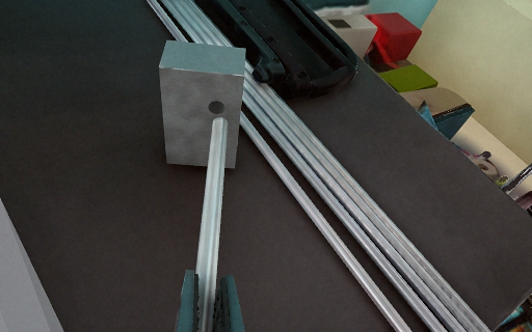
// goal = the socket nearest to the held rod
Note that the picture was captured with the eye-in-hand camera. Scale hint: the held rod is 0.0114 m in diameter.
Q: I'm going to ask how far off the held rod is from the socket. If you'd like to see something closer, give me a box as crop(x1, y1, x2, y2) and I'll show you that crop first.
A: crop(170, 50, 280, 160)
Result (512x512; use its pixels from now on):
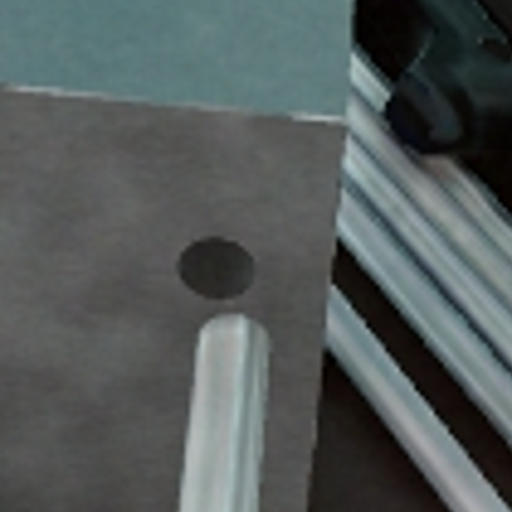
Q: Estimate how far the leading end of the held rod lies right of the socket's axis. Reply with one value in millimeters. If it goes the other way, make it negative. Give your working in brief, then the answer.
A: Leading end at [234, 341], socket at [217, 269]
Gap along the axis ≈ 17.1 mm
Pushed straight in, it lands at [241, 274]
Its miss has a component of 24.5 px right
Scale that way ≈ 6.03 px/mm
Offset = 24.5 / 6.03 = 4.1 mm
Final answer: 4.1
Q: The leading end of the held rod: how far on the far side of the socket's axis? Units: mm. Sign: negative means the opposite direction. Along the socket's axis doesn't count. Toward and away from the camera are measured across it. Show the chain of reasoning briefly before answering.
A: Leading end at [234, 341], socket at [217, 269]
Gap along the axis ≈ 17.1 mm
Pushed straight in, it lands at [241, 274]
Its miss has a component of 2.3 px farther from the camera
Scale that way ≈ 4.62 px/mm
Offset = 2.3 / 4.62 = 0.5 mm
Final answer: 0.5
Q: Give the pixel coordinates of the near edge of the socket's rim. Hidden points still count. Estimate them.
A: [220, 238]
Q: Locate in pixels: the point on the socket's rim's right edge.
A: [256, 274]
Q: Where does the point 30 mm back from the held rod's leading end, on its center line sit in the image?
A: [221, 469]
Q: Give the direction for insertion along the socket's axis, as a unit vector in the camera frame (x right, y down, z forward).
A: [-0.01, -0.73, 0.68]
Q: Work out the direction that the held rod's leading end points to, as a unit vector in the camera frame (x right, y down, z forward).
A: [-0.02, -0.72, 0.69]
